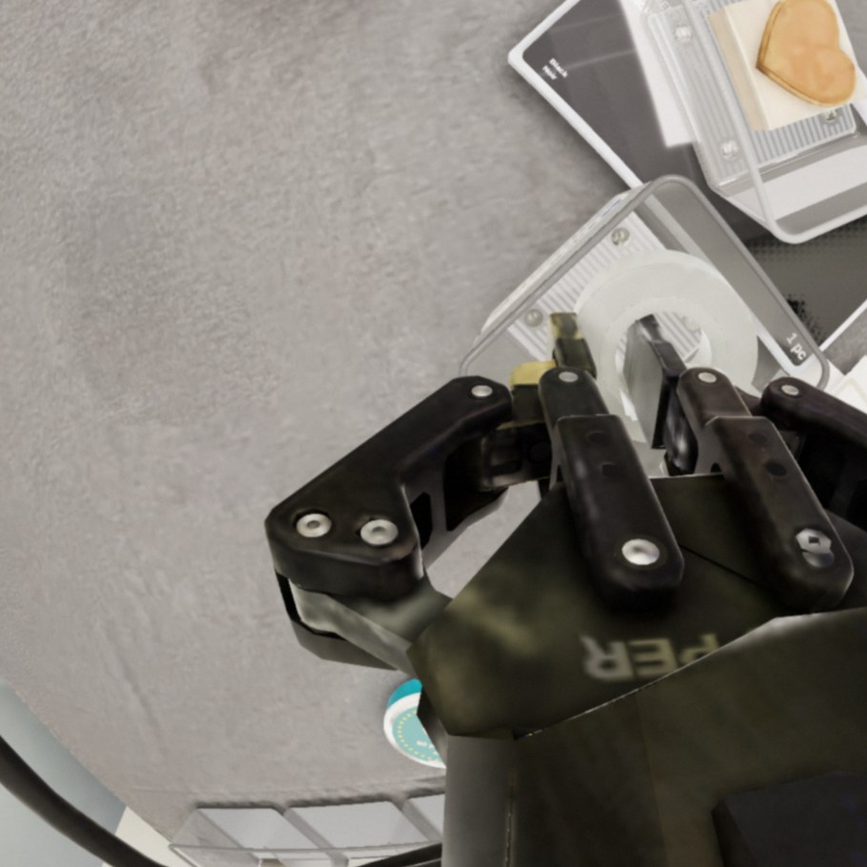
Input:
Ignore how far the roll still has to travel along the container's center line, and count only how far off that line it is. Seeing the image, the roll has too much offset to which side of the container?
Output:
The left
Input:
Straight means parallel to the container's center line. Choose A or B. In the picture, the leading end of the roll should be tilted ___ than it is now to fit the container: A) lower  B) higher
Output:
A
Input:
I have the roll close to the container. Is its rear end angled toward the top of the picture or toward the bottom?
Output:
Bottom
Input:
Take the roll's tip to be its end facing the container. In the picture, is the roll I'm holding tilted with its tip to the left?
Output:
No
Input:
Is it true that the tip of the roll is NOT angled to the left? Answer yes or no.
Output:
yes
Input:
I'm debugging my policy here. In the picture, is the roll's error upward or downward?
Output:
Upward
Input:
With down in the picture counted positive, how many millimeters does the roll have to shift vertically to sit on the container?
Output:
17.6 mm
